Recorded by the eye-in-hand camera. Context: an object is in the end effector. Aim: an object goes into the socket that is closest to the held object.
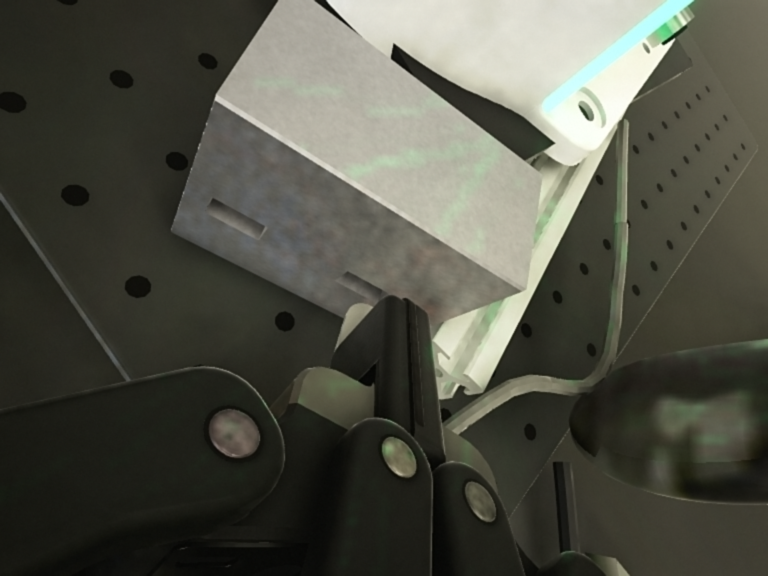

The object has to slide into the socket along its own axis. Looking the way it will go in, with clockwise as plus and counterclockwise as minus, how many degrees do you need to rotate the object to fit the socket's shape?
+14.6°

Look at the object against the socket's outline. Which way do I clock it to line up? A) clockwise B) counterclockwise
A

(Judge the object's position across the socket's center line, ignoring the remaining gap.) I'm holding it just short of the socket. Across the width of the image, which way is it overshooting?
To the right.

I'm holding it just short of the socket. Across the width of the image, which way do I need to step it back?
To the left.

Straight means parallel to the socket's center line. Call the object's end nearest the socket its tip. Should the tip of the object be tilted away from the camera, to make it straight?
No

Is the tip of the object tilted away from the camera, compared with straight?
Yes

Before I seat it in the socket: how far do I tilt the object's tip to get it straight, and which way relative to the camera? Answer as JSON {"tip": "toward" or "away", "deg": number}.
{"tip": "toward", "deg": 9.1}
